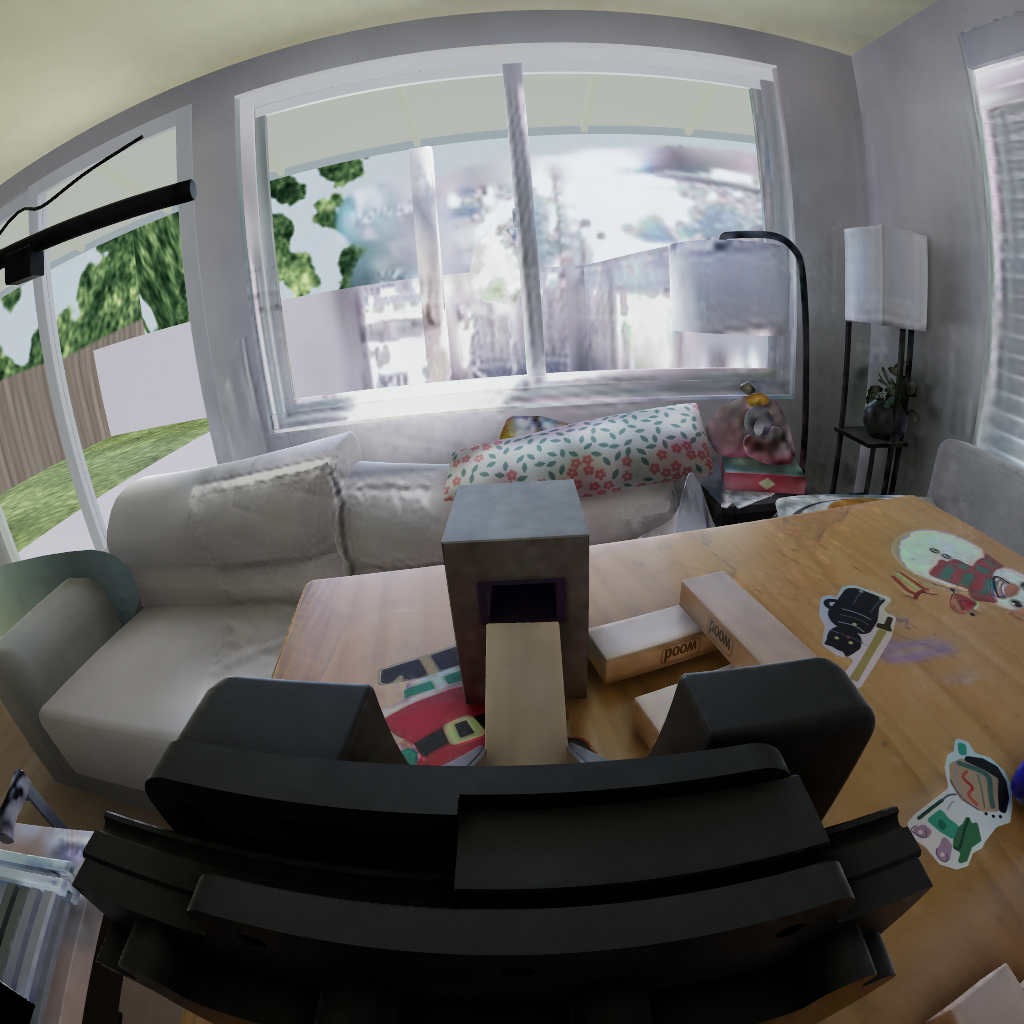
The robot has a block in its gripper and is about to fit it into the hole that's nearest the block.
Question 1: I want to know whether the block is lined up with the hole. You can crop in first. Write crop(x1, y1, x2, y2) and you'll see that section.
crop(340, 500, 640, 800)
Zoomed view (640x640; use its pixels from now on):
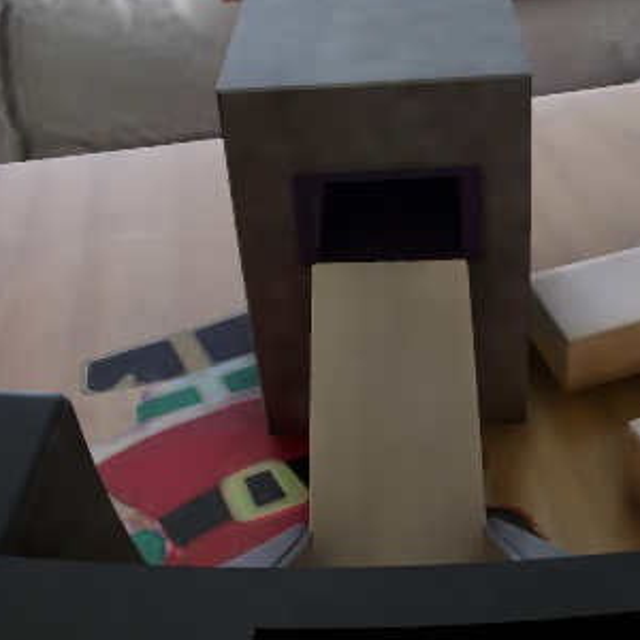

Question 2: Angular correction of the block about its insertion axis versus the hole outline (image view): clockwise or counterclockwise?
counterclockwise

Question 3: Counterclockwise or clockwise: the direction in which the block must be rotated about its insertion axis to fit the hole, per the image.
counterclockwise

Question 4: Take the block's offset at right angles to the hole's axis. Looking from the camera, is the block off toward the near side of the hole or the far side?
Far side

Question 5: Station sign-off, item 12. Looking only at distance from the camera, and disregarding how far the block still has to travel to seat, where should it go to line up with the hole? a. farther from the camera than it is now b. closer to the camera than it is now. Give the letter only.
b

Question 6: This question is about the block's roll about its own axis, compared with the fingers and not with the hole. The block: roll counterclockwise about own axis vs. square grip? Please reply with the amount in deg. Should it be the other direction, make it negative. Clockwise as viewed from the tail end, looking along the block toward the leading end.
-0.7

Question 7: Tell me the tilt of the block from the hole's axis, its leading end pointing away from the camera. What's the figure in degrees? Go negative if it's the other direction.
-23.8

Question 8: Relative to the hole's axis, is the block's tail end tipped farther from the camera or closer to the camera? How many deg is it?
farther, 23.8°

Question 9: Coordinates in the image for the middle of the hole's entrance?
[388, 218]

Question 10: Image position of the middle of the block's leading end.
[389, 282]

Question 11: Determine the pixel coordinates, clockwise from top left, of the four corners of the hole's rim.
[310, 183], [462, 175], [464, 251], [318, 258]

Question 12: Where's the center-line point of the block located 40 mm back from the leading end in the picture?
[396, 515]

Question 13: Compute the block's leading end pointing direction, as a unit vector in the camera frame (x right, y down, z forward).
[-0.02, -0.73, 0.68]

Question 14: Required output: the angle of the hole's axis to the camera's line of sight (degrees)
33.1°

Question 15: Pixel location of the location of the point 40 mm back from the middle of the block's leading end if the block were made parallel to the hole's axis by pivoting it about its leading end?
[391, 456]
